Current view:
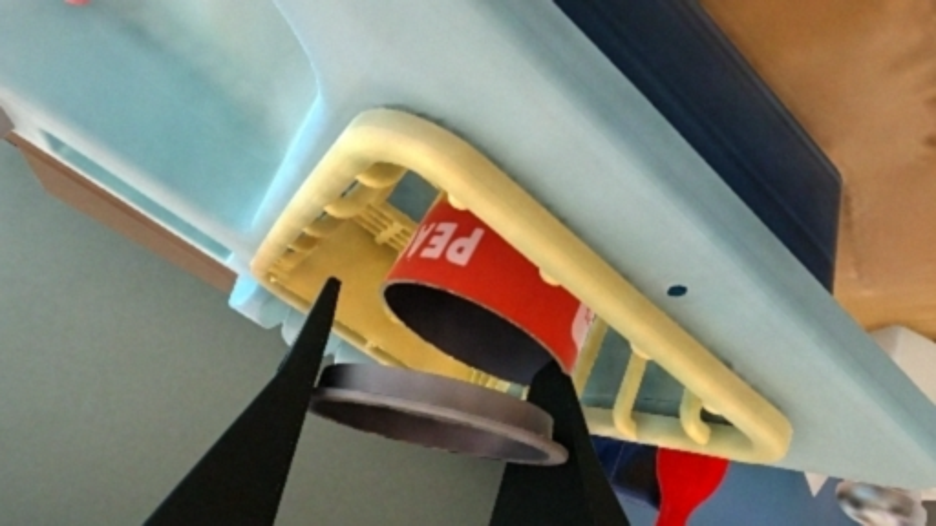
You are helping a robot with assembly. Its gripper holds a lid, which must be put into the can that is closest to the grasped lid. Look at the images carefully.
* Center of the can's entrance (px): (470, 337)
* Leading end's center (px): (437, 399)
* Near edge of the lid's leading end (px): (448, 375)
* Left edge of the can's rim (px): (384, 292)
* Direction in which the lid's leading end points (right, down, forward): [0.20, -0.88, 0.42]
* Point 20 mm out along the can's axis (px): (439, 398)
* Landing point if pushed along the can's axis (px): (478, 320)
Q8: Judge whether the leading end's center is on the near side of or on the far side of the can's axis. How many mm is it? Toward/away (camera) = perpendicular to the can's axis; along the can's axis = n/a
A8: 18.2 mm to the near side
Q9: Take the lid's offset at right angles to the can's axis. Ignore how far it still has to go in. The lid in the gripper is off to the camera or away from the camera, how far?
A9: To the camera, 18.2 mm.
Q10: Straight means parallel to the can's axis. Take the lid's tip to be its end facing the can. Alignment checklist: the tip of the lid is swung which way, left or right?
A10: left
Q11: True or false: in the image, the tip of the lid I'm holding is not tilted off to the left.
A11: False
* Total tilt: 15 deg
